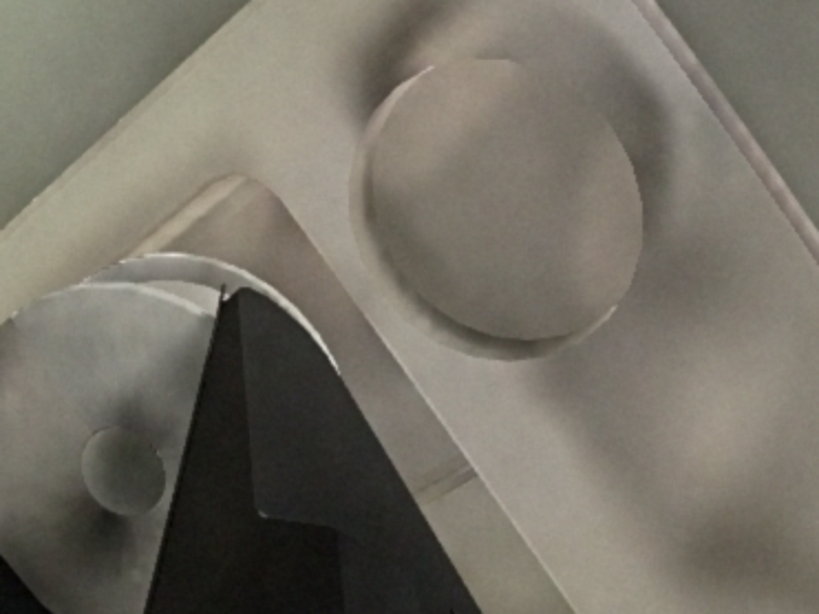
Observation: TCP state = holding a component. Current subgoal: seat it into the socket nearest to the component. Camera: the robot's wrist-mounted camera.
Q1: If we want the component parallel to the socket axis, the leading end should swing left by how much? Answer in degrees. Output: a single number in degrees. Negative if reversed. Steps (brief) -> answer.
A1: Leading end at (184, 425)
10 mm back along its center line: (125, 470)
If it were straight, that would be at (109, 482)
The difference has a component of 16.1 px right
At about 13.17 px/mm, that's 16.1 / 13.17 = 1.2 mm
Its tail end leans asin(1.2 / 10) = 7° that way, so its leading end points left
Answer: -7
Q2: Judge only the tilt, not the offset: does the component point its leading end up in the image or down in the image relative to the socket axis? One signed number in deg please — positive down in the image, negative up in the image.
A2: 7
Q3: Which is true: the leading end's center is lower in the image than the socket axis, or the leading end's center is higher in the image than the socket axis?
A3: lower
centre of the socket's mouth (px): (490, 213)
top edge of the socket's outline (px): (501, 57)
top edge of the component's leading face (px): (195, 253)
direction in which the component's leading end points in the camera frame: [0.41, -0.18, 0.89]
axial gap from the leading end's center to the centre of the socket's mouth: 34.5 mm
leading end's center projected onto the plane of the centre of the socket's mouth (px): (374, 279)
